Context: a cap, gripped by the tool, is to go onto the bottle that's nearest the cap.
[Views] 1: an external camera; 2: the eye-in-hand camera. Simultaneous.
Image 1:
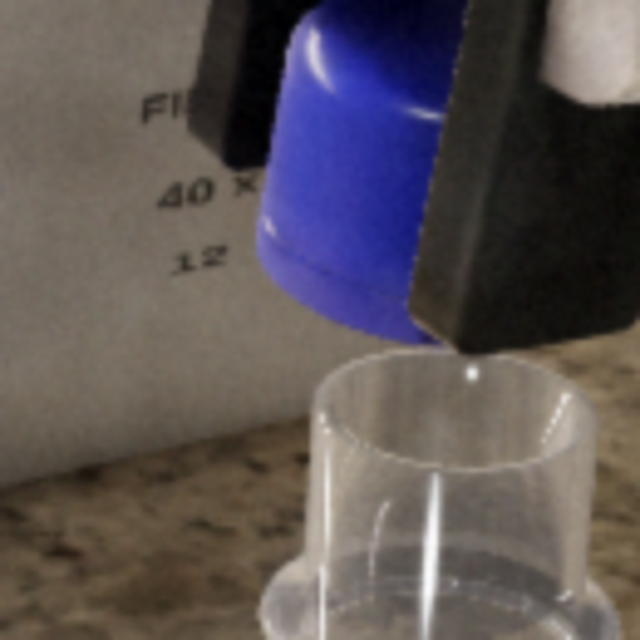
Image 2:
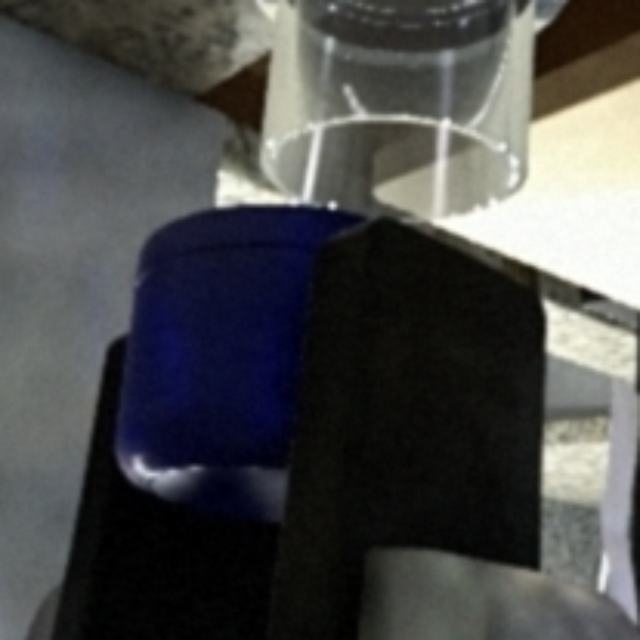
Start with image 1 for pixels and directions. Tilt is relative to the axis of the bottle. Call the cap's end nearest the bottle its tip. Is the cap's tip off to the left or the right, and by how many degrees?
The left, 5°
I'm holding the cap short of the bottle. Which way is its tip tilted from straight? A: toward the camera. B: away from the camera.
B
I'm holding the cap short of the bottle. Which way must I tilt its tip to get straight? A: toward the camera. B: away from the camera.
A
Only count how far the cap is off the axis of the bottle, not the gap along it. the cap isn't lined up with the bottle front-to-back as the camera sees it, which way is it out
back, away from the camera
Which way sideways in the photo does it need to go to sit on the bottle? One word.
right
